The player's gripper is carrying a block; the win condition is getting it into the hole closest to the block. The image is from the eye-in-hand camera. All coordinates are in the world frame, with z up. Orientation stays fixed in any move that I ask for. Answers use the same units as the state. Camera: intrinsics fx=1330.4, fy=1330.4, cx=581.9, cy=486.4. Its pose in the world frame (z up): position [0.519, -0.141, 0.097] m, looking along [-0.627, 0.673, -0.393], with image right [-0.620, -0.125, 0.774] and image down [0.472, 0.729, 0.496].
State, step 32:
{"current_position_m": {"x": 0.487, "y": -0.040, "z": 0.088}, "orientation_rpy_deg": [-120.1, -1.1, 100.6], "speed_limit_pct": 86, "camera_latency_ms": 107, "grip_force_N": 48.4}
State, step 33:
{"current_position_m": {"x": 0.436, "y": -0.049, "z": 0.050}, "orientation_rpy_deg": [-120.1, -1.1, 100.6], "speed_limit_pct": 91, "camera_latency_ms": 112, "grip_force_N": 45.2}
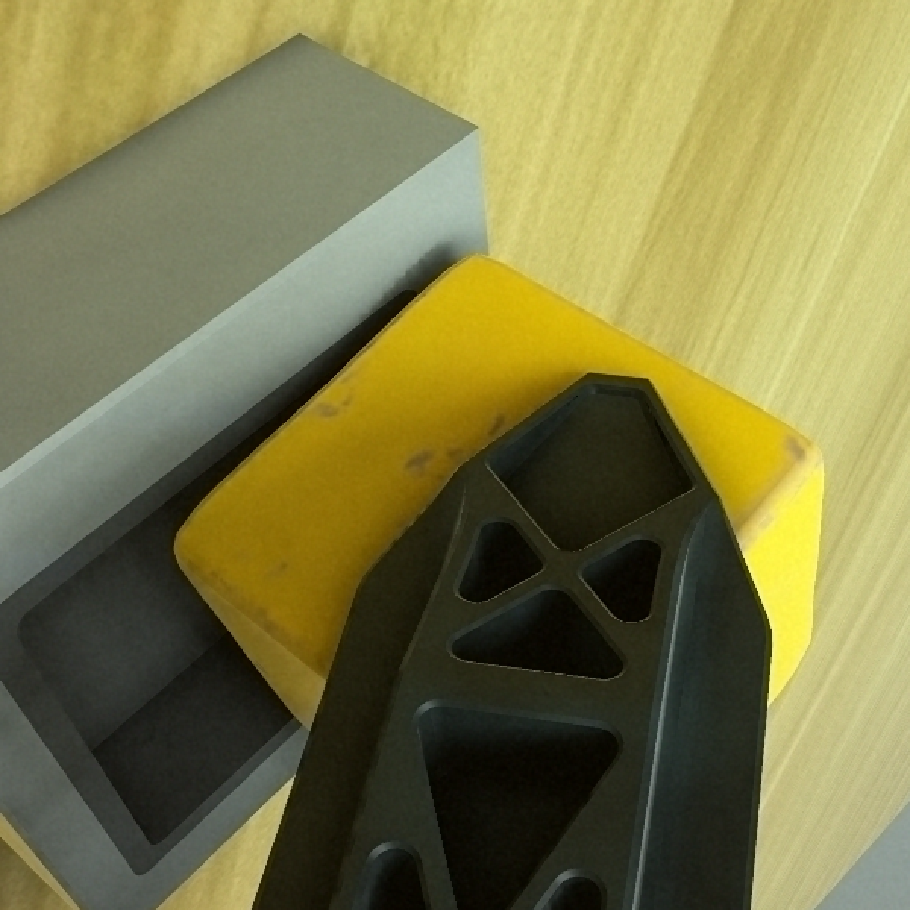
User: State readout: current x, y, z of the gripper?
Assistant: {"x": 0.436, "y": -0.049, "z": 0.050}
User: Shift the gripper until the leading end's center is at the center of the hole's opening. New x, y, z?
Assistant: {"x": 0.447, "y": -0.040, "z": 0.047}
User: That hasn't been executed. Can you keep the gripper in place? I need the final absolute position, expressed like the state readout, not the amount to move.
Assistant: {"x": 0.436, "y": -0.049, "z": 0.050}
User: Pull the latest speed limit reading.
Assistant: 91%
